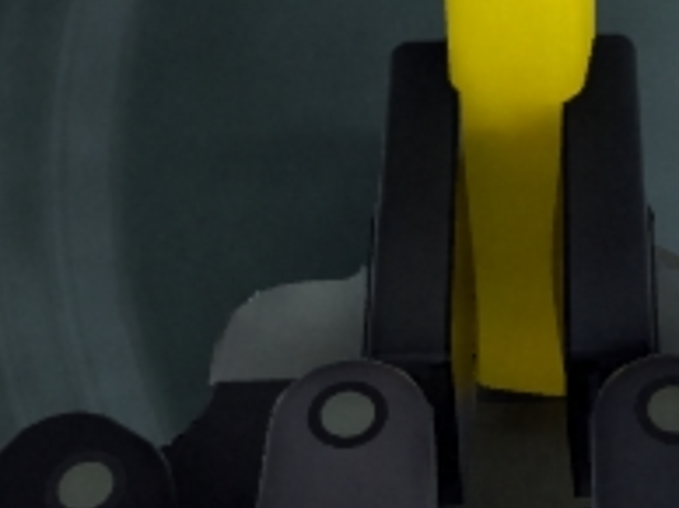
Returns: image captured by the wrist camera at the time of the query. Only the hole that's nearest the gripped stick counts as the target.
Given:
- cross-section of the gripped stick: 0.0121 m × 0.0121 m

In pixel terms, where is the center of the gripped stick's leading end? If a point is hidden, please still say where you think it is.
[531, 360]
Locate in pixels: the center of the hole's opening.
[530, 355]
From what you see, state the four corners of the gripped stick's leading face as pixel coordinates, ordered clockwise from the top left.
[488, 315], [595, 328], [578, 408], [465, 394]
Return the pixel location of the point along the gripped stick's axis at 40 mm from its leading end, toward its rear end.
[522, 32]
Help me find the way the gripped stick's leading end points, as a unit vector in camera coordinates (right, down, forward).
[0.04, 0.86, 0.50]
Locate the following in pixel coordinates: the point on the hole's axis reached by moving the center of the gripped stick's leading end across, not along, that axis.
[528, 337]
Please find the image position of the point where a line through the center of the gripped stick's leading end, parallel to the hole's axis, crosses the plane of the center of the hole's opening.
[533, 379]
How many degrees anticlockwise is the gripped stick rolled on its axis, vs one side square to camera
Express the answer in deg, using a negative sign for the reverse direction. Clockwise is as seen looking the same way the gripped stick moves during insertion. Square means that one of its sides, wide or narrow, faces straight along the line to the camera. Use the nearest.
-11
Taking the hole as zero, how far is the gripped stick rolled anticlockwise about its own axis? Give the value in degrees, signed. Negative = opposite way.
-9
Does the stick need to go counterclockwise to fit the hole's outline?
Yes
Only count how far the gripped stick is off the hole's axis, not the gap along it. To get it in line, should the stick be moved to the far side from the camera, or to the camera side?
To the far side from the camera, 3.7 mm.
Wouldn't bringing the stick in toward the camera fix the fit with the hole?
No
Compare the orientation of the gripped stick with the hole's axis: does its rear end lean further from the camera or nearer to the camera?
Nearer
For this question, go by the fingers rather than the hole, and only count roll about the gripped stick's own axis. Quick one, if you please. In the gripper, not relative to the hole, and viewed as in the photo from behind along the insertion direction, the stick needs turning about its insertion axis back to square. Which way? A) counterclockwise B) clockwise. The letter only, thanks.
A
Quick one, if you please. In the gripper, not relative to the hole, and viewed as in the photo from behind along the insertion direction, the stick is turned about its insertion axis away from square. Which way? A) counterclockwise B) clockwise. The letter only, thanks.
B
